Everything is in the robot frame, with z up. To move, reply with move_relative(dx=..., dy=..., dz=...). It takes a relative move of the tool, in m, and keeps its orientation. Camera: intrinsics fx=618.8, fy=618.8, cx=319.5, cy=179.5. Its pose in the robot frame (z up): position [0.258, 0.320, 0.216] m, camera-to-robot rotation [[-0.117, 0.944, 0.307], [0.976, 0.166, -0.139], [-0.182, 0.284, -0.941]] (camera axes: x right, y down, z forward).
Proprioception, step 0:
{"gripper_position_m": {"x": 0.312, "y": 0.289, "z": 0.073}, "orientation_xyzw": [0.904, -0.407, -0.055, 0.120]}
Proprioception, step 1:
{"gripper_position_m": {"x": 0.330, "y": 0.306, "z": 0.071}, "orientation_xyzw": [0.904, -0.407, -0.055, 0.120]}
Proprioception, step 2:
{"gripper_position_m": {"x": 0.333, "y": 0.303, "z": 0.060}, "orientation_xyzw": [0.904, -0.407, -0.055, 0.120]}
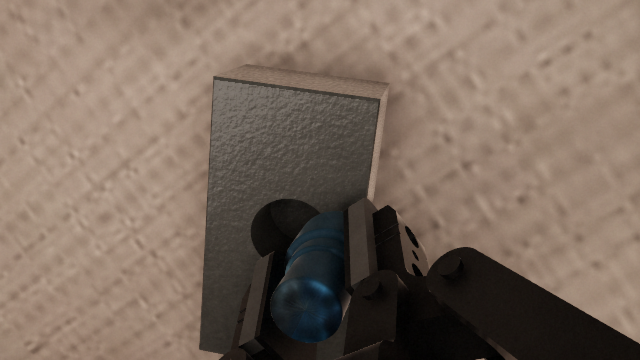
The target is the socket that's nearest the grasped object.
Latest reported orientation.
[0.904, -0.407, -0.055, 0.120]
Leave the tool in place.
move_relative(dx=0.000, dy=0.000, dz=0.000)
